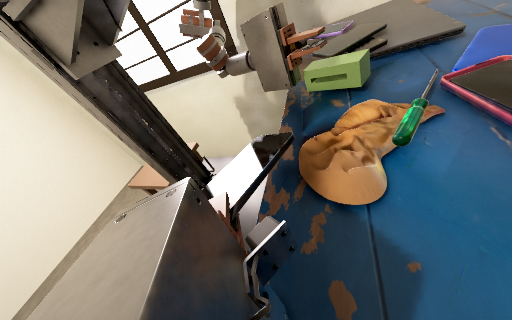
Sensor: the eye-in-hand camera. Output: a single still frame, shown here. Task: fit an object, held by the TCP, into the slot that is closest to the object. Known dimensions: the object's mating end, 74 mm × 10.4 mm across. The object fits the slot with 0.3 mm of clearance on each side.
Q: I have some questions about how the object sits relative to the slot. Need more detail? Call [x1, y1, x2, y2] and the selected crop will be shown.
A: [190, 10, 420, 240]
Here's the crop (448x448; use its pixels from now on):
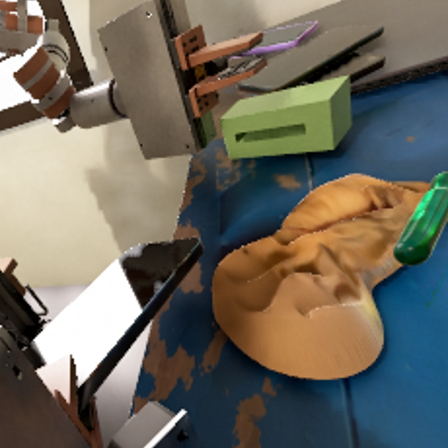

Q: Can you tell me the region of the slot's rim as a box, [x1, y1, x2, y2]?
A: [234, 123, 306, 143]

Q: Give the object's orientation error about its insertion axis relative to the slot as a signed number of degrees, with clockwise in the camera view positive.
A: -6°

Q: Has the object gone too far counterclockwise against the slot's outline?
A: Yes

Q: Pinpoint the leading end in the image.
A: (167,246)

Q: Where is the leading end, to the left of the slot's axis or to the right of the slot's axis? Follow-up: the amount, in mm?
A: right, 0.3 mm

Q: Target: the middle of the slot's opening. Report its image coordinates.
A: (267,134)

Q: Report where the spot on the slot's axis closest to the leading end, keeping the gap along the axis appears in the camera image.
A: (167,245)

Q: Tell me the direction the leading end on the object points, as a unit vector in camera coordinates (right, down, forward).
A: [0.54, -0.59, 0.61]

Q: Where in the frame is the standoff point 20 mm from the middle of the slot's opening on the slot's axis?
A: (258,144)

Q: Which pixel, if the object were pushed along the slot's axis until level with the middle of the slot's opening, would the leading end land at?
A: (268,134)

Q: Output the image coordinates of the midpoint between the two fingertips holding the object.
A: (60,382)

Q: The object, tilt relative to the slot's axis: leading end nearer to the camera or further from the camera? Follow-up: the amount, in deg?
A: further, 15 degrees

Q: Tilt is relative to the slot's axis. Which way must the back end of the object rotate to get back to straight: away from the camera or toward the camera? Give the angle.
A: Away from the camera, 15°
